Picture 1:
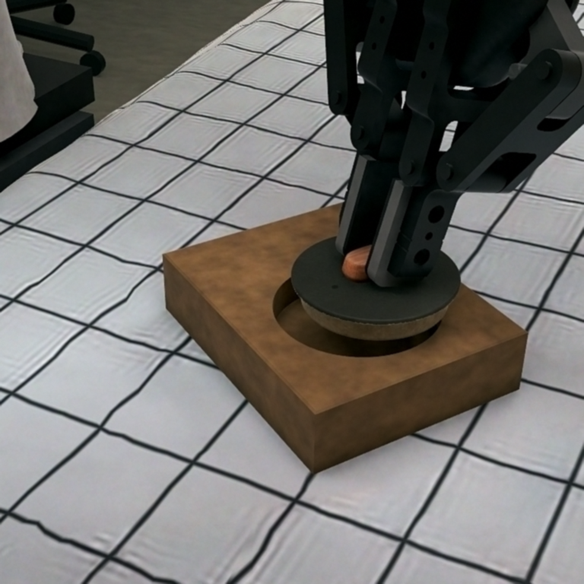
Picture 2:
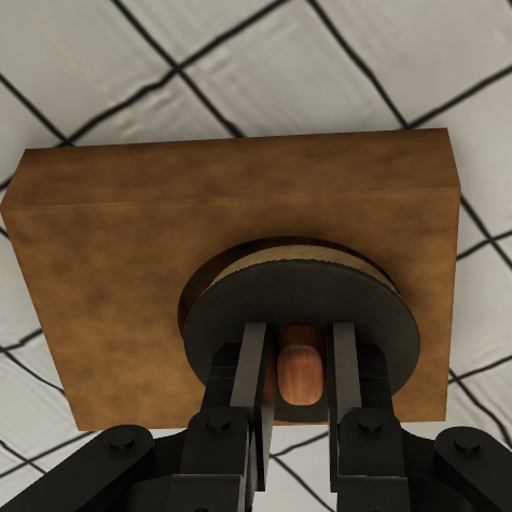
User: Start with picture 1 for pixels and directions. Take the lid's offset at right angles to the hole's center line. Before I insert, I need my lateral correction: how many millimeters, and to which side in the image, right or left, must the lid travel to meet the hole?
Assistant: 5.9 mm, left
